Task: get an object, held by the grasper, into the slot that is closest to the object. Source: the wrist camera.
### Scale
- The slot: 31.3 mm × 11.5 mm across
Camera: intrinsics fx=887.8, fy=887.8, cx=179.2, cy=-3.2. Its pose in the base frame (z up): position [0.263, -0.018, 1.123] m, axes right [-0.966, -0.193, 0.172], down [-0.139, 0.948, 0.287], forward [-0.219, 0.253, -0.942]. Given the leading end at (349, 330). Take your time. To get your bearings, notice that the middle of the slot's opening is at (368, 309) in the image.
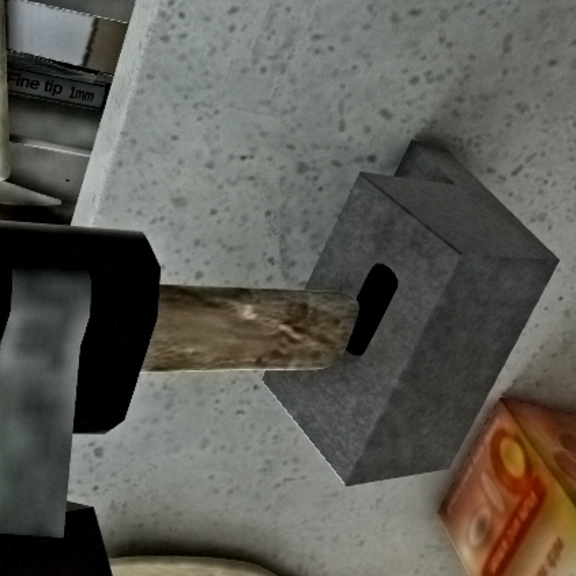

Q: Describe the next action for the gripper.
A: Twist the object 7 deg clockwise, as seen from its tail end. Move the object 6 mm up in the image and 6 mm toward the camera. Then push it straight in.

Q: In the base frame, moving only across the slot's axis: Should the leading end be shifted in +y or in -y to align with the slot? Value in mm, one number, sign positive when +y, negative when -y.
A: -8

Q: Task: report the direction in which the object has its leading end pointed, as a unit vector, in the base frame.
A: [-0.91, 0.21, -0.35]

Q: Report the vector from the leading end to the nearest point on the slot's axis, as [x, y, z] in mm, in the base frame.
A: [-2.2, -8.4, 1.1]

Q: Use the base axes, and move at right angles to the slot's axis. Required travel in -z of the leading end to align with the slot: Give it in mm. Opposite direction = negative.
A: -1
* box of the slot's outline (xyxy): [341, 263, 397, 355]
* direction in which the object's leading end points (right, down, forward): [0.78, 0.22, 0.58]
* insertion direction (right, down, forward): [0.79, 0.21, 0.58]
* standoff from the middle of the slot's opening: 2 mm
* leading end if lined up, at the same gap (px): (363, 309)
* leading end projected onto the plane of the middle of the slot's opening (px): (354, 329)
